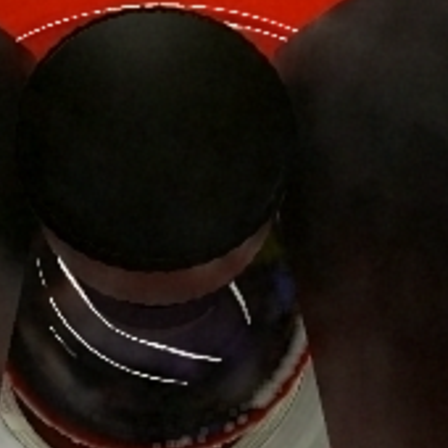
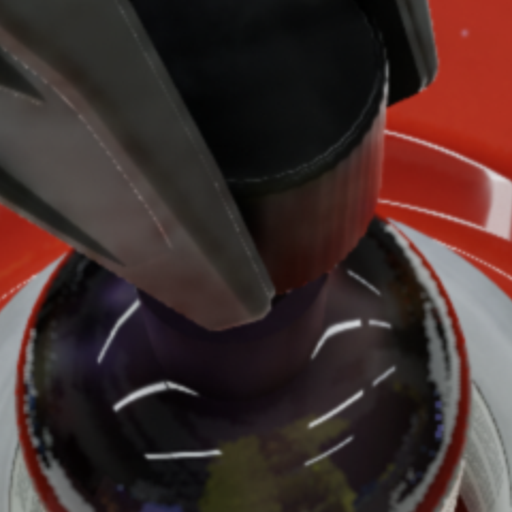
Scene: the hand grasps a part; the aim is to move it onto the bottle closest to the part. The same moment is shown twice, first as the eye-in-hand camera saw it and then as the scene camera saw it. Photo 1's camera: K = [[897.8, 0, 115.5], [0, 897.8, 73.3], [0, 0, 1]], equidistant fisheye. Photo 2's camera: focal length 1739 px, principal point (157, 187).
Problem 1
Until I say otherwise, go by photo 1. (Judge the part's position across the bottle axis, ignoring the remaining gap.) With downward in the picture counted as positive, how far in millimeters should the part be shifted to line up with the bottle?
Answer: +2.8 mm
